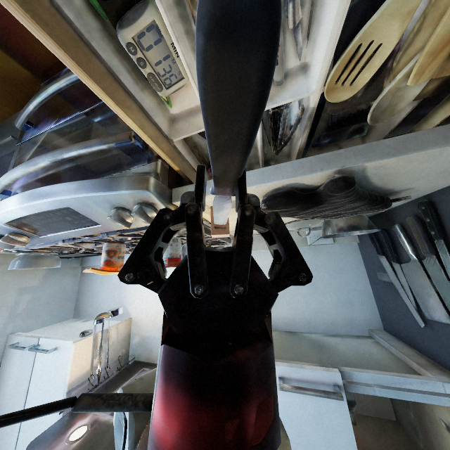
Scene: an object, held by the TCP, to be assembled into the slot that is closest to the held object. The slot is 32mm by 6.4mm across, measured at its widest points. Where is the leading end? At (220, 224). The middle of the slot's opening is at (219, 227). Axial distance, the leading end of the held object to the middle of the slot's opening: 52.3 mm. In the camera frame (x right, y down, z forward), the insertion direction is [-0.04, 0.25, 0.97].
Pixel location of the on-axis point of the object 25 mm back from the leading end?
(220, 221)
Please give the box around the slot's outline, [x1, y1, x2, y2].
[213, 226, 226, 228]
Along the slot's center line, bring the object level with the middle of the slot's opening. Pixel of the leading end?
(220, 229)
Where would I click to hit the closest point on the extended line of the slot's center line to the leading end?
(220, 222)
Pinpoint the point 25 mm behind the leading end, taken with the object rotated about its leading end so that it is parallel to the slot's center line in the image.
(220, 221)
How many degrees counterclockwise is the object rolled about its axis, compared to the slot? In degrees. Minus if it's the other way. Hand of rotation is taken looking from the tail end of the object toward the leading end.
-5
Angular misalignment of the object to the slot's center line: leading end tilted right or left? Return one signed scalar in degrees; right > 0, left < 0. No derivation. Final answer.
-1
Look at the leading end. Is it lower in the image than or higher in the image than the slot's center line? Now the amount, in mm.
Can't tell exactly from this view: probably between 1.0 mm lower and 13.0 mm lower. A closer look or another angle would help.
